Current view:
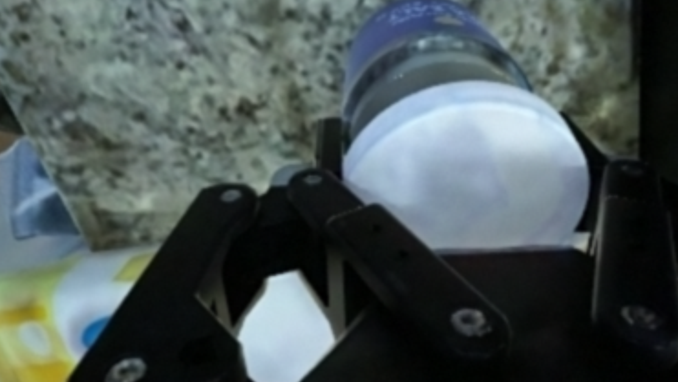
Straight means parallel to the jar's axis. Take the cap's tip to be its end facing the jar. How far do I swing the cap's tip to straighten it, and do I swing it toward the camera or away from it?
9°, away from the camera

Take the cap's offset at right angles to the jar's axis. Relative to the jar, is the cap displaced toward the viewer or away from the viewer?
Away from the viewer
